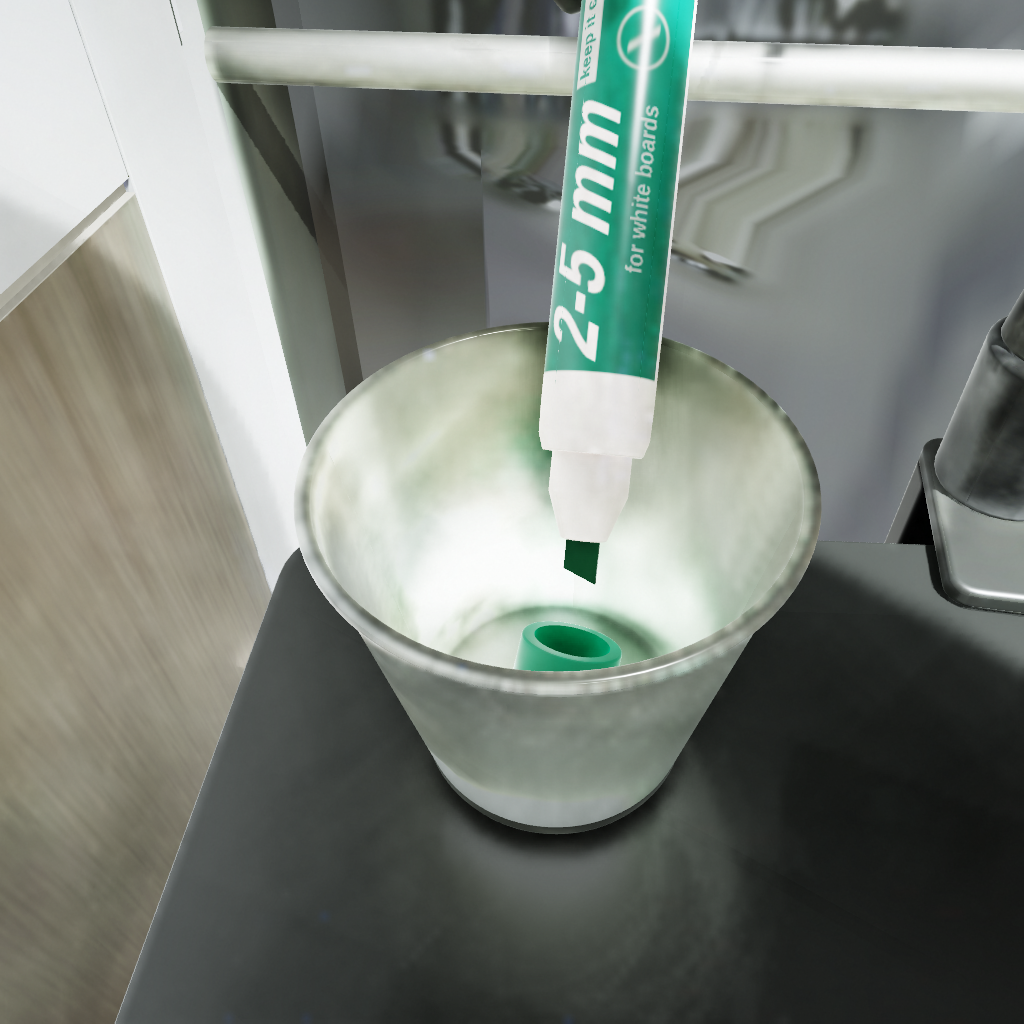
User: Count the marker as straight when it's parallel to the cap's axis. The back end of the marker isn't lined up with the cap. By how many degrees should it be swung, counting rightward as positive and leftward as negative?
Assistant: +7°

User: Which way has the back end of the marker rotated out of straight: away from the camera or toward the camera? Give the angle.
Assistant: Away from the camera, 9°

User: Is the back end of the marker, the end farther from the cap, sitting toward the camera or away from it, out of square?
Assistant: Away from it

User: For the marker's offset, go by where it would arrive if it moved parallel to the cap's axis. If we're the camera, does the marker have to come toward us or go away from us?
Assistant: away from us
